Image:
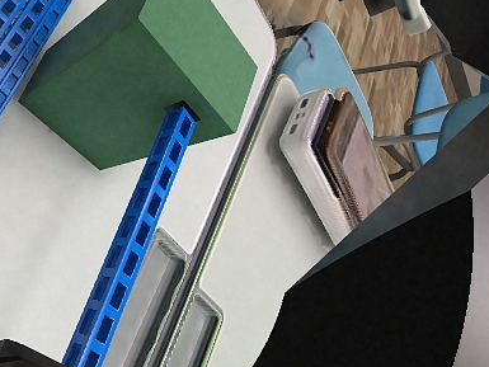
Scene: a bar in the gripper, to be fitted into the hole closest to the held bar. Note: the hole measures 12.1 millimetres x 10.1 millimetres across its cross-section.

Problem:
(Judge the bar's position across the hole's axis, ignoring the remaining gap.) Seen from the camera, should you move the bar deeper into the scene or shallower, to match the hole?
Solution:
Deeper

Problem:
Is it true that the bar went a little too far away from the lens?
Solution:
No
